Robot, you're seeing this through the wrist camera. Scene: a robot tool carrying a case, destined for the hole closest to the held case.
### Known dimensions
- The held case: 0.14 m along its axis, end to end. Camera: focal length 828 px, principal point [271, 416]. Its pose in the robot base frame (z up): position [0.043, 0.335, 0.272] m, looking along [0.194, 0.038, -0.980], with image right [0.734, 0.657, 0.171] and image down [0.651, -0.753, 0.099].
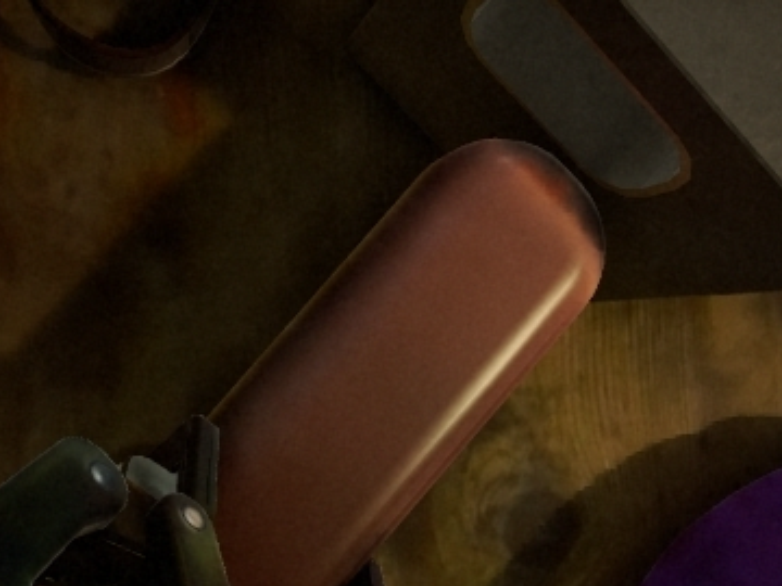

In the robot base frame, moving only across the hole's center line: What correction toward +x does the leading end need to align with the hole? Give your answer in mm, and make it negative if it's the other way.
-15
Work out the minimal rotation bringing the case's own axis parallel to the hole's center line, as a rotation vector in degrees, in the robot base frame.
[1, 0, 0]
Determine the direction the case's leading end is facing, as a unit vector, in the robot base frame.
[0.01, 1.00, -0.01]
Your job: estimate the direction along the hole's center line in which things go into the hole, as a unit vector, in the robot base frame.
[0.00, 1.00, 0.00]
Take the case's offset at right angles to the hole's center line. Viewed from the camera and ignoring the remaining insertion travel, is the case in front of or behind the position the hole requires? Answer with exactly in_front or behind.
behind
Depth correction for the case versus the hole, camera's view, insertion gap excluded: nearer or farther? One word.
nearer
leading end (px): [556, 177]
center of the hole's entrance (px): [571, 96]
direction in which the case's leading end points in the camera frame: [0.66, -0.75, 0.05]
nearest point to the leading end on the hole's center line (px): [560, 108]
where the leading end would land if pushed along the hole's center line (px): [566, 166]
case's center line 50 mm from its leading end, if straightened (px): [423, 331]
